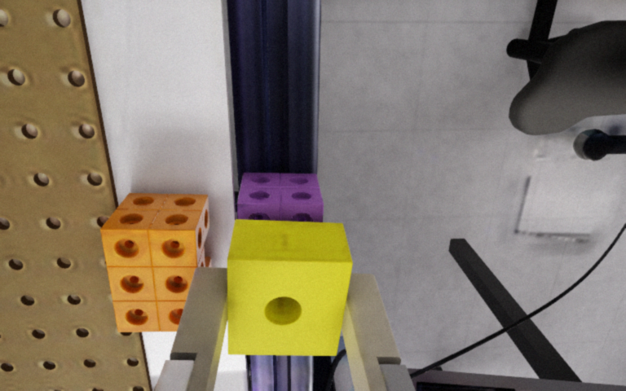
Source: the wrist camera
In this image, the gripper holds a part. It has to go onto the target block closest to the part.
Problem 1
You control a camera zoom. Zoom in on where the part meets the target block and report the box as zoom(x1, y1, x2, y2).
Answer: zoom(160, 170, 370, 380)
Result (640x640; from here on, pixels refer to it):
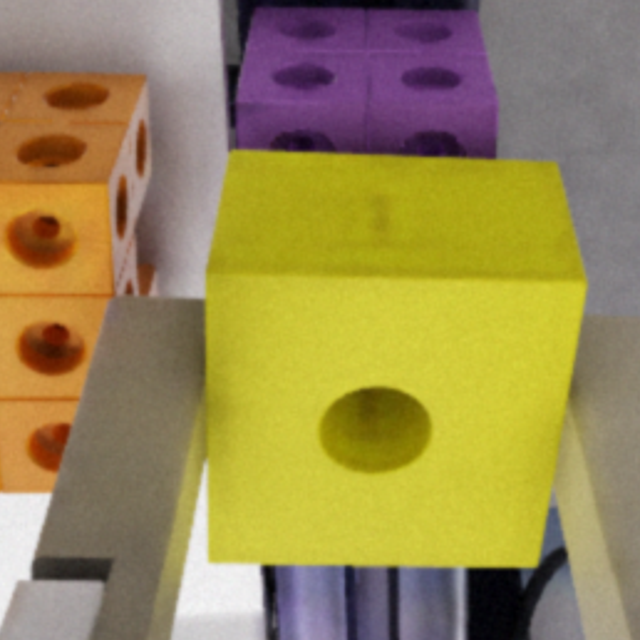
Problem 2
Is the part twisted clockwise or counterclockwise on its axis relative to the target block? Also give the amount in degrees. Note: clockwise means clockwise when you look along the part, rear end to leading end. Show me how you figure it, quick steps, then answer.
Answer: Across its leading end, its midline runs from (228, 291) to (538, 300)
Matched to the target block, that would run from (228, 295) to (538, 296)
So it's rolled about 2° clockwise
So: Clockwise, 2°
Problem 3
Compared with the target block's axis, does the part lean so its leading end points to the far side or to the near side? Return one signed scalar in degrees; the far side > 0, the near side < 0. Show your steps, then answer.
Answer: If it were straight, the part would be seen about 34° from end-on
It's seen about 37° from end-on
Its rear end leans 37 - 34 = 3° to the far side, so its leading end points to the near side
So: -3
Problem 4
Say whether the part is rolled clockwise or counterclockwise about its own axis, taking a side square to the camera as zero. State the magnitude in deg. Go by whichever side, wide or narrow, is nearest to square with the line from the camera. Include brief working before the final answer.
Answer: Across its leading end, its midline runs from (228, 291) to (538, 300)
Square to the camera, that would run from (228, 300) to (539, 291)
So it's rolled about 4° clockwise
So: Clockwise, 4°
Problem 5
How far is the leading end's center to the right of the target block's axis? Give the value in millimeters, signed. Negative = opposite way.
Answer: 3.1
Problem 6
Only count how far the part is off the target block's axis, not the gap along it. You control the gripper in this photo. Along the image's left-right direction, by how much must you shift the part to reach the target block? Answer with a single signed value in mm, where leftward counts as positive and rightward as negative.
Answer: +3.1 mm
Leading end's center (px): (385, 296)
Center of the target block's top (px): (364, 265)
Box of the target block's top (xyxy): [232, 99, 501, 413]
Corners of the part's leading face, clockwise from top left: (228, 146), (558, 160), (520, 425), (227, 419)
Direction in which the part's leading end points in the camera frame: [-0.07, -0.46, 0.88]
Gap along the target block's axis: 8.6 mm
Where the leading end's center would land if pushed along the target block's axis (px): (384, 266)
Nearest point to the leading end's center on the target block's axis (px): (365, 296)
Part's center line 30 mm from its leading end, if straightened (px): (390, 422)
